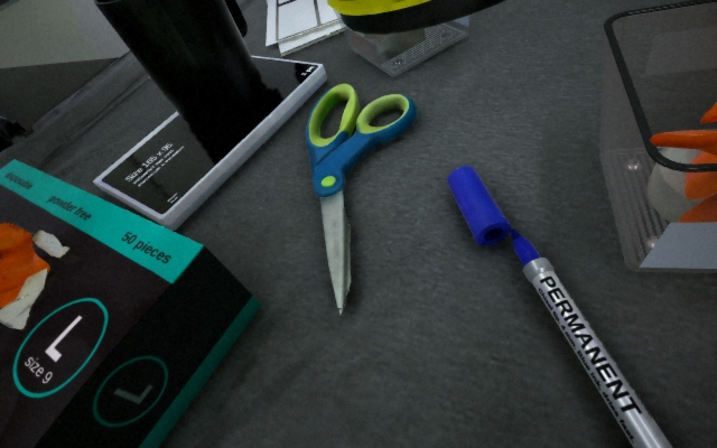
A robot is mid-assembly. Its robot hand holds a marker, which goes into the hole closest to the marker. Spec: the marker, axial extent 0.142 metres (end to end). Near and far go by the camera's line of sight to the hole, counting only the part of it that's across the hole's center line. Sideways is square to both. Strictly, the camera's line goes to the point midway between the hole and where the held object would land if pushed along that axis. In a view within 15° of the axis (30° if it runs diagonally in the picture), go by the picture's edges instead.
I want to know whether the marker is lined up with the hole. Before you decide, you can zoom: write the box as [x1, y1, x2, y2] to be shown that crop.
[440, 190, 560, 310]
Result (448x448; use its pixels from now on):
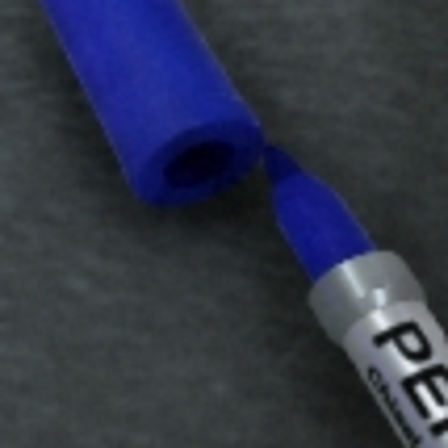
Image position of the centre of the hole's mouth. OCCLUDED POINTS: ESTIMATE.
(199, 165)
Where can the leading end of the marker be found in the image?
(267, 147)
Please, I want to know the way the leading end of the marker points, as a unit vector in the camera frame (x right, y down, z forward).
[-0.21, -0.72, 0.66]
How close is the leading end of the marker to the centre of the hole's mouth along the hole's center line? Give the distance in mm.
2.5 mm
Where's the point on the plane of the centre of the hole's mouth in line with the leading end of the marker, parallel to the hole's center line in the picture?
(259, 133)
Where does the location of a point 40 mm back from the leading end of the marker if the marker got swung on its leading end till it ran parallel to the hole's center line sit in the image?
(421, 404)
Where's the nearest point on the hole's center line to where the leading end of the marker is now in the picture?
(207, 179)
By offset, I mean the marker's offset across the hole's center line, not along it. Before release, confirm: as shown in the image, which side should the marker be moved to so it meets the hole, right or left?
Left
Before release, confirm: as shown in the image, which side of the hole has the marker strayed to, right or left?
Right
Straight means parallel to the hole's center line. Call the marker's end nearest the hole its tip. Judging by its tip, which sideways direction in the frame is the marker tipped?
Left
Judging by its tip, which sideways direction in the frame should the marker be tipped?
Right
